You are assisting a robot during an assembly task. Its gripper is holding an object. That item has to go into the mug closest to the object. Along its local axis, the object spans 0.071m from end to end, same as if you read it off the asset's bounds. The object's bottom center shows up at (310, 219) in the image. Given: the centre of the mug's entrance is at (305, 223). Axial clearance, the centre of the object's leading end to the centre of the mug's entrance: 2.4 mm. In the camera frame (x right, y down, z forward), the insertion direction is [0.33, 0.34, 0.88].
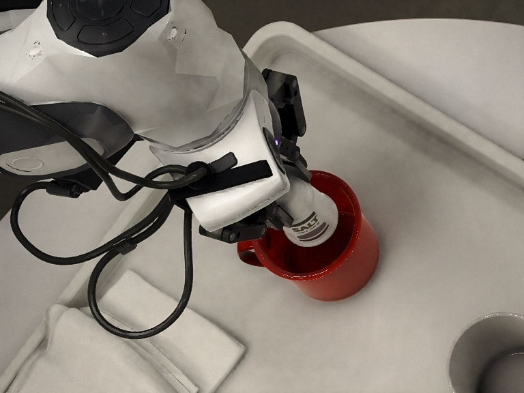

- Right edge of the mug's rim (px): (355, 217)
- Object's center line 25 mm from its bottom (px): (300, 208)
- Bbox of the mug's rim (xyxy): [255, 175, 355, 273]
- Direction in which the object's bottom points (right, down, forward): [0.34, 0.34, 0.88]
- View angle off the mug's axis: 27°
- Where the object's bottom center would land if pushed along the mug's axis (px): (311, 220)
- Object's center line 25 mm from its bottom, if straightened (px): (301, 208)
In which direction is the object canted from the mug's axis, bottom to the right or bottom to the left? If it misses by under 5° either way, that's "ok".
ok
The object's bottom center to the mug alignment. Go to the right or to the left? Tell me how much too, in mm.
5 mm left
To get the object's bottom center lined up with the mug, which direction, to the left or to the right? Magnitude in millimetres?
5 mm left
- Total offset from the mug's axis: 6 mm
